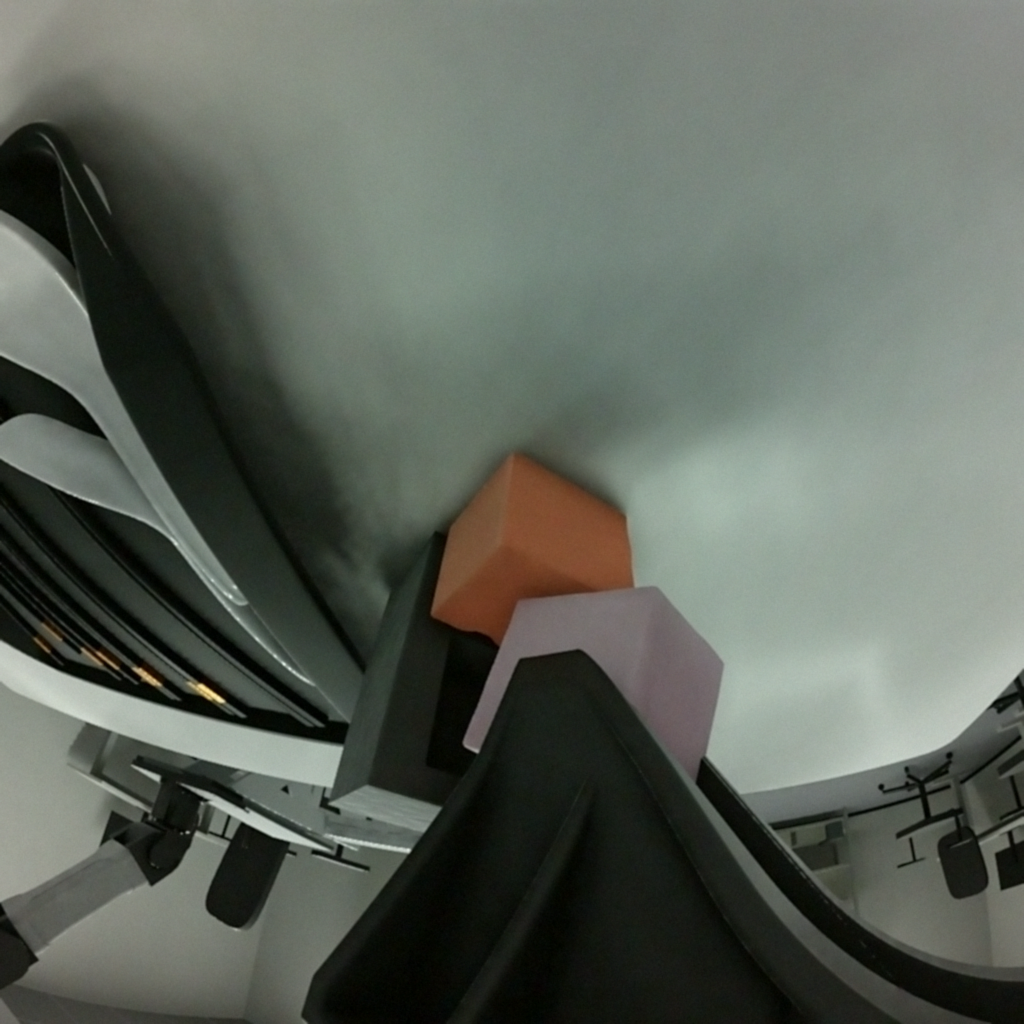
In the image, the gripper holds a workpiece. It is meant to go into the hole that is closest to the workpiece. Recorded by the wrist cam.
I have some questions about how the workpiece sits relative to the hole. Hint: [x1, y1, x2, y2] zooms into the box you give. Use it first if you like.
[350, 490, 760, 900]
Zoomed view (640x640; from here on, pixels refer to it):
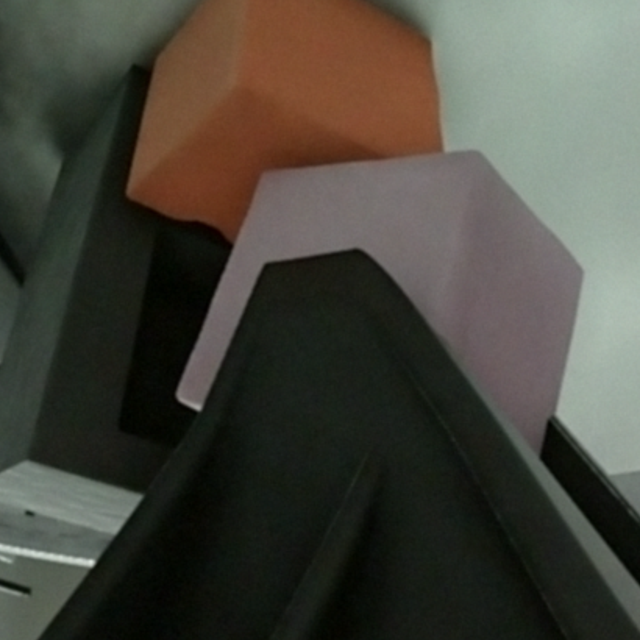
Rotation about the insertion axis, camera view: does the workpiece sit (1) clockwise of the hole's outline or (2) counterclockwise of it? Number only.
1
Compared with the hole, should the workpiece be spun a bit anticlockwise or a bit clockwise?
anticlockwise
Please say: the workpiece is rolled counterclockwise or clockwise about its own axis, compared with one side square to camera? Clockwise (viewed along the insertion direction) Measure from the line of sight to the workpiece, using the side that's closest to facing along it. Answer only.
clockwise
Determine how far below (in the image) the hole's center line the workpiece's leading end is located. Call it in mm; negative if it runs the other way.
+0.5
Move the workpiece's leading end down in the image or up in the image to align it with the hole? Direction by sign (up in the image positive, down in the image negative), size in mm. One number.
+0.5
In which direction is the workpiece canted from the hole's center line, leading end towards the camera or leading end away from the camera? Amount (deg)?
1° towards
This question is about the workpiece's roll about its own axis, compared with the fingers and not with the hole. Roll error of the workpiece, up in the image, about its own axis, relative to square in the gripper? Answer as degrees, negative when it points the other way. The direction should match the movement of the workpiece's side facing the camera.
0
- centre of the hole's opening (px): [245, 356]
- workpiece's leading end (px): [299, 329]
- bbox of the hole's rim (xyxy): [116, 221, 344, 487]
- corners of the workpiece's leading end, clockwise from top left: [260, 168], [394, 274], [333, 468], [170, 397]
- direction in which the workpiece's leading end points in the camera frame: [-0.69, 0.18, 0.70]
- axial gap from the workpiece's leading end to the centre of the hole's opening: 14.7 mm
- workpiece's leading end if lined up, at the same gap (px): [297, 326]
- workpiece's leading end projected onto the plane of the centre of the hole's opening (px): [246, 359]
